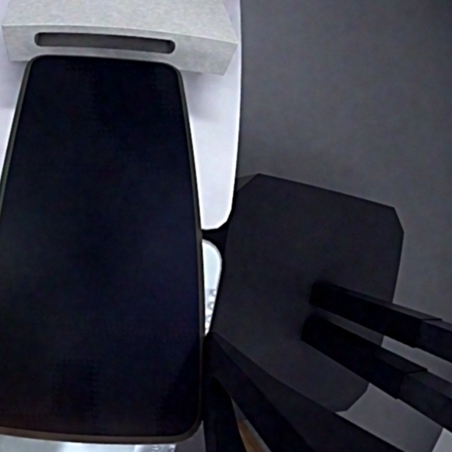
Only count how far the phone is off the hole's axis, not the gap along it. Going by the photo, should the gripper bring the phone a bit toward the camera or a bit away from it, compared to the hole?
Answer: A bit away from the camera, 7.4 mm.

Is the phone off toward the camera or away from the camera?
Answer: toward the camera

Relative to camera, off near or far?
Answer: Near

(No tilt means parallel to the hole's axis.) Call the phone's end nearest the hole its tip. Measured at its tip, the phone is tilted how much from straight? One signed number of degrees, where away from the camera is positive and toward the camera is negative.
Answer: +3.0°

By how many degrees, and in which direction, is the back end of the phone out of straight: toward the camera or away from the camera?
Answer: 3.0°, toward the camera

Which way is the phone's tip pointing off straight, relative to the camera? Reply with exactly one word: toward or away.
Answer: away
